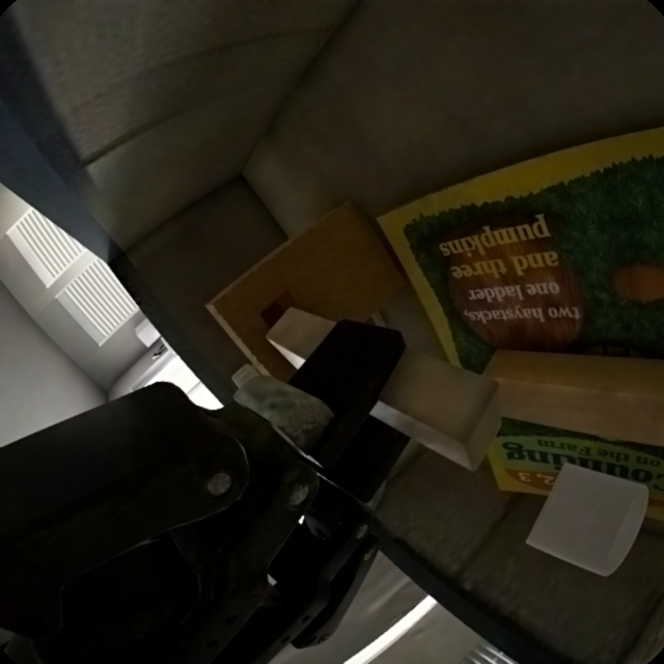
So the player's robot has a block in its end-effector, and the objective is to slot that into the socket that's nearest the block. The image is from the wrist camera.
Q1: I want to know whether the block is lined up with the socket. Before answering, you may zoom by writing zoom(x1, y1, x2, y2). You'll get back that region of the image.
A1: zoom(180, 190, 520, 530)
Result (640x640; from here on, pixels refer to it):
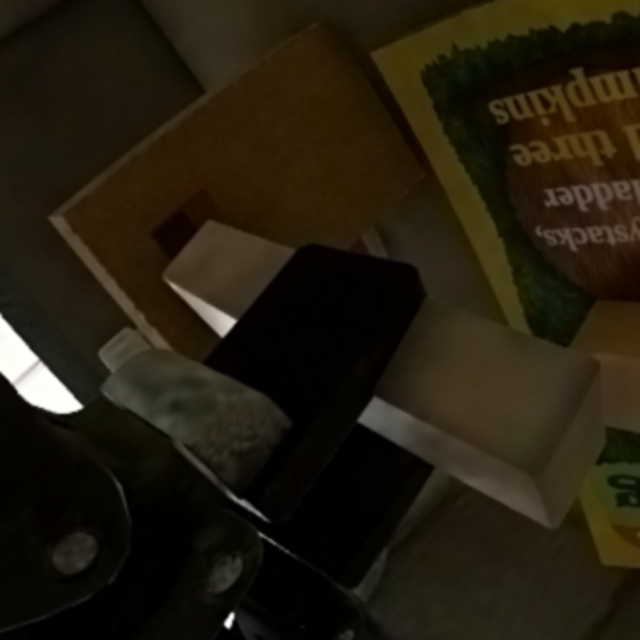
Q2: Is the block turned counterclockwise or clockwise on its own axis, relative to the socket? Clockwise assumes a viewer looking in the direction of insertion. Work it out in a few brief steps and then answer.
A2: Across its leading end, its midline runs from [194, 311] to [240, 256]
Matched to the socket, that would run from [192, 308] to [242, 260]
So it's rolled about 8° counterclockwise
Answer: Counterclockwise
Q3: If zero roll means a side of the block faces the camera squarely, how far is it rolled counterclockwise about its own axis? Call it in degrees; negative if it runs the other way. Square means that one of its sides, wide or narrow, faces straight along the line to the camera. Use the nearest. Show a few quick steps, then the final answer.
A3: Across its leading end, its midline runs from [194, 311] to [240, 256]
Square to the camera, that would run from [201, 316] to [233, 251]
So it's rolled about 17° clockwise
Answer: -17
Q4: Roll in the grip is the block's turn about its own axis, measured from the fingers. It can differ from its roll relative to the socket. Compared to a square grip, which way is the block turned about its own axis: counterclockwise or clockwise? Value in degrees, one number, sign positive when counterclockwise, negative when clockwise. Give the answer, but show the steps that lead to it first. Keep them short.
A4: Across its leading end, its midline runs from [194, 311] to [240, 256]
Square in the fingers, that would run from [192, 309] to [242, 259]
So it's rolled about 6° counterclockwise
Answer: 6
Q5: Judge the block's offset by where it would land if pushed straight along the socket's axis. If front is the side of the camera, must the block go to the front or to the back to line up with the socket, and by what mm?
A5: To the back, 1.2 mm.
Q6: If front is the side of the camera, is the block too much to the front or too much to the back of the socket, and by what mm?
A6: Too much to the front, 1.2 mm.
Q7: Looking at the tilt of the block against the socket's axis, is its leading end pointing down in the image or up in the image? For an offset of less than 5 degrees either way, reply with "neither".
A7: Up
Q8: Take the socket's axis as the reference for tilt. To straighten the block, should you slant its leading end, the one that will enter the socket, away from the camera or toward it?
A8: away
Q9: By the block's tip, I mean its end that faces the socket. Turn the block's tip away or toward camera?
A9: away
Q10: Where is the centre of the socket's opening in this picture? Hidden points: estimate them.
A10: [211, 254]
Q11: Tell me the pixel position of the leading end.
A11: [217, 283]
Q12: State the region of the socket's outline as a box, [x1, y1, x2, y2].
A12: [148, 186, 268, 320]
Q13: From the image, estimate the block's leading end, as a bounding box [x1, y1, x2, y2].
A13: [158, 217, 269, 343]
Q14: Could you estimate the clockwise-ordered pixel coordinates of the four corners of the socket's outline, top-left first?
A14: [148, 232], [203, 186], [268, 274], [219, 320]
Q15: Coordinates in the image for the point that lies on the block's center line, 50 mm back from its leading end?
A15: [414, 379]
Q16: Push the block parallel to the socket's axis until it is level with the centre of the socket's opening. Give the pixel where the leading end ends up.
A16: [200, 279]
